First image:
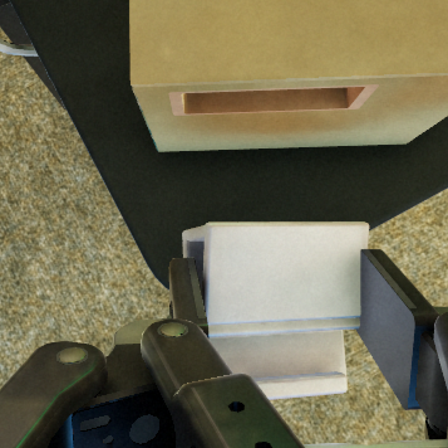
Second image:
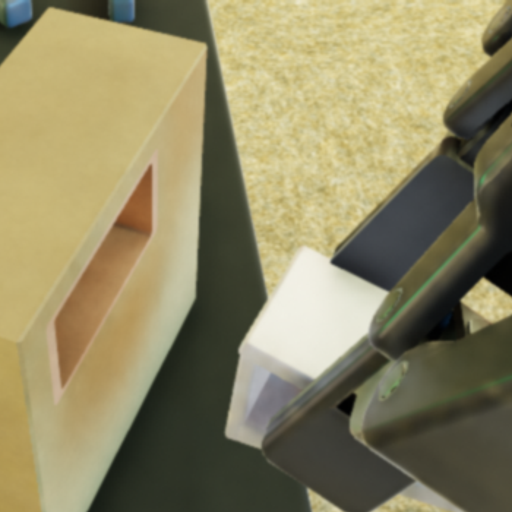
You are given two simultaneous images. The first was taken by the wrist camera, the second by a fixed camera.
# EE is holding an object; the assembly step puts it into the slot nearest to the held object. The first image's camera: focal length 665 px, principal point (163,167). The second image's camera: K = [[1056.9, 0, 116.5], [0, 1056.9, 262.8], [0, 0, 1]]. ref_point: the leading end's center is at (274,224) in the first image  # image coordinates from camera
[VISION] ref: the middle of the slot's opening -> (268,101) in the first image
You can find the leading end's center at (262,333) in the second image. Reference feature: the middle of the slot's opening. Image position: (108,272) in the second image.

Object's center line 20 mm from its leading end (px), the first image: (279,305)
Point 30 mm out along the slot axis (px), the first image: (274,219)
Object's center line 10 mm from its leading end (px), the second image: (315,349)
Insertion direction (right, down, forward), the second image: [-0.92, -0.28, 0.29]
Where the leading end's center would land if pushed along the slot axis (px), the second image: (109,285)
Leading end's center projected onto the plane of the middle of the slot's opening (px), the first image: (268,105)

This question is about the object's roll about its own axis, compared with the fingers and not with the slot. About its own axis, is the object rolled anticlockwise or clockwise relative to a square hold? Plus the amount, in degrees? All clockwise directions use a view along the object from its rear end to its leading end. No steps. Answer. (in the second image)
16° clockwise

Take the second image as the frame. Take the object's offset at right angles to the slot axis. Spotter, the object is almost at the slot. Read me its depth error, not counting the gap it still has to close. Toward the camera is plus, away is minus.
-3.2 mm

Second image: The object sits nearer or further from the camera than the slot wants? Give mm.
Further, 3.2 mm.

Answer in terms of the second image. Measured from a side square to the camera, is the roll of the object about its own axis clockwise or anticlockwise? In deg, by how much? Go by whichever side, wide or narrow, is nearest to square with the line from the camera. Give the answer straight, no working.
30° anticlockwise

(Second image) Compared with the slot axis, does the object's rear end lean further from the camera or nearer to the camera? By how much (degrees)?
0°

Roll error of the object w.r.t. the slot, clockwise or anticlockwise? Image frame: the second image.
Clockwise

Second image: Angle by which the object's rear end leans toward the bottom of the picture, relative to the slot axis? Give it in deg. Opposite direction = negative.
-1
